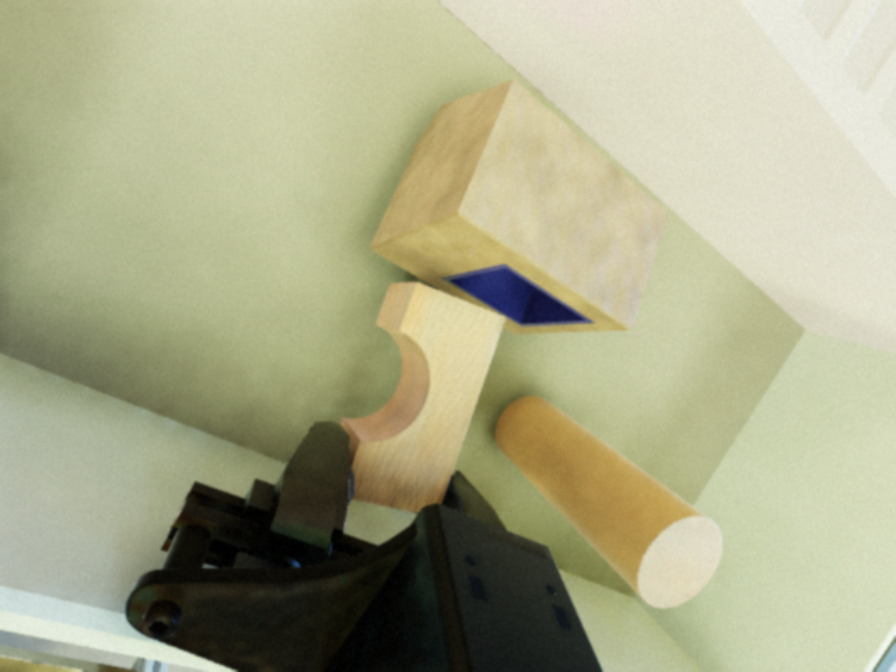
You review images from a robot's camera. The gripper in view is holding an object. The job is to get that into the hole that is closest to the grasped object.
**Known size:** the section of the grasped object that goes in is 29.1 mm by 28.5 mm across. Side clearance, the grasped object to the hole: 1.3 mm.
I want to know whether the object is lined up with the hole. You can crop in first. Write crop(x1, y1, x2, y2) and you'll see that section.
crop(280, 120, 670, 510)
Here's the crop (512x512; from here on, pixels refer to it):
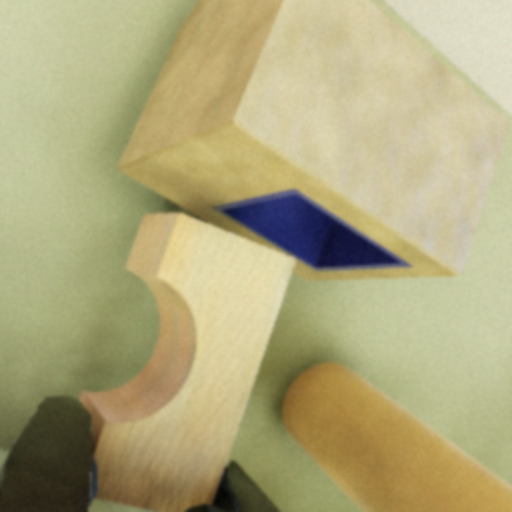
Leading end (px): (216, 234)
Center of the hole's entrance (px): (307, 235)
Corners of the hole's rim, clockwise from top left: (220, 210), (296, 194), (401, 263), (316, 268)
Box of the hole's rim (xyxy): [220, 194, 401, 268]
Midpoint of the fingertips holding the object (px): (135, 462)
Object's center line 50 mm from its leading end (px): (145, 441)
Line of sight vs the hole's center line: 70.9°
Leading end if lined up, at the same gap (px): (296, 265)
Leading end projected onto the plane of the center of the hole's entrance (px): (228, 205)
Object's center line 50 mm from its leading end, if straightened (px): (132, 440)

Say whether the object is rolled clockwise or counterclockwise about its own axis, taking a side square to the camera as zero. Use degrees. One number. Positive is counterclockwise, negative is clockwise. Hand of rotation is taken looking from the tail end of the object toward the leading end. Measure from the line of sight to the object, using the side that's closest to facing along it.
-19.4

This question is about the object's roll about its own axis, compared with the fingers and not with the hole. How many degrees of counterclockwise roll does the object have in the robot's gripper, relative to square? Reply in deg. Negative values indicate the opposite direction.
-2.0

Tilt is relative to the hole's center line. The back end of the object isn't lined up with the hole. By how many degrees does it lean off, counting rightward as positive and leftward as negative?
+2.6°

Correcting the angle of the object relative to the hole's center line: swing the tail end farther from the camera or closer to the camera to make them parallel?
Closer

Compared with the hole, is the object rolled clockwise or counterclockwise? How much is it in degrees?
Counterclockwise, 6.5°

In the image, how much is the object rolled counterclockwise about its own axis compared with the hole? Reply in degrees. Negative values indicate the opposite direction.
+6.5

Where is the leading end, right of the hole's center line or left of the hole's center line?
Left

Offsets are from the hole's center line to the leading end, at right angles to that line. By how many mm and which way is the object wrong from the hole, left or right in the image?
19.6 mm left
